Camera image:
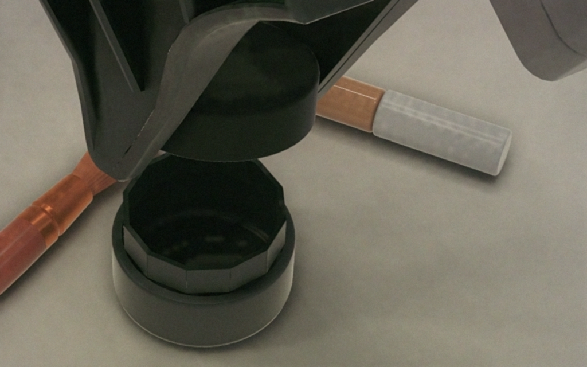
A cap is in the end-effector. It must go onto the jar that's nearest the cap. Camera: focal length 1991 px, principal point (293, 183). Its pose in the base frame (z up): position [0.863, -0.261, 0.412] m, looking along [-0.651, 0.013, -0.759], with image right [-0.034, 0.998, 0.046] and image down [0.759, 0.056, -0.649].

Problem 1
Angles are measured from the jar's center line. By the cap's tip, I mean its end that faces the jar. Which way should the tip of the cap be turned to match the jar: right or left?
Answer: Right
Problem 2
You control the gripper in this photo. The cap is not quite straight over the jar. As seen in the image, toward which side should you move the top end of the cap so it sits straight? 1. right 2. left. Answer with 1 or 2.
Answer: 2
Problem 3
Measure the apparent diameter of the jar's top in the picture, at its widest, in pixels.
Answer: 163 px
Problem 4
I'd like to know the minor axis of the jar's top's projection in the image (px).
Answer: 125 px
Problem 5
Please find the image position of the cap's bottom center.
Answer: (215, 109)
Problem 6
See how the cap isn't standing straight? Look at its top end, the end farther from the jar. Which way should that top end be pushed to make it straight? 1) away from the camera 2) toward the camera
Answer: 2
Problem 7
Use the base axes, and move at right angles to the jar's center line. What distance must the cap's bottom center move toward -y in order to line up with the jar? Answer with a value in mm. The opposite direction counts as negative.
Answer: 2.3
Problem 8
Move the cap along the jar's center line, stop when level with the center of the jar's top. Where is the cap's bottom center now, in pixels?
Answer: (213, 200)
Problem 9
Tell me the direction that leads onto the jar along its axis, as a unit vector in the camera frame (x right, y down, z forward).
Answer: [-0.05, 0.65, 0.76]
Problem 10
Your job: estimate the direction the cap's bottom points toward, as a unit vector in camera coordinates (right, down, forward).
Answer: [-0.08, 0.83, 0.55]
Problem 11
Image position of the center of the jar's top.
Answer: (203, 205)
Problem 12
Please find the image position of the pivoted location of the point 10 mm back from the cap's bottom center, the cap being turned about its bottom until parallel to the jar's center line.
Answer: (216, 80)
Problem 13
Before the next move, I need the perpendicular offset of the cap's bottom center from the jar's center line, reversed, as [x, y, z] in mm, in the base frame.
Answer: [2.1, -2.3, 0.0]
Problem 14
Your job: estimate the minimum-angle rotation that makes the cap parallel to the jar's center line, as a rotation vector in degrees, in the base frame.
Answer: [1, 16, 0]
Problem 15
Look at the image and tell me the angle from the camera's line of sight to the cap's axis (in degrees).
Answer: 59°
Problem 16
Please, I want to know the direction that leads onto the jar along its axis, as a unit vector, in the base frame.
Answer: [0.00, 0.00, -1.00]
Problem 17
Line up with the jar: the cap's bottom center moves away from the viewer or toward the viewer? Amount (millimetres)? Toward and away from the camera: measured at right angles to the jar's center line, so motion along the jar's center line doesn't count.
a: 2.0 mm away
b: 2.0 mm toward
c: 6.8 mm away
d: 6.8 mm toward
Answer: b
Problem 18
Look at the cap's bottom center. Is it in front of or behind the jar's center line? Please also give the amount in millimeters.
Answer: behind, 2.0 mm
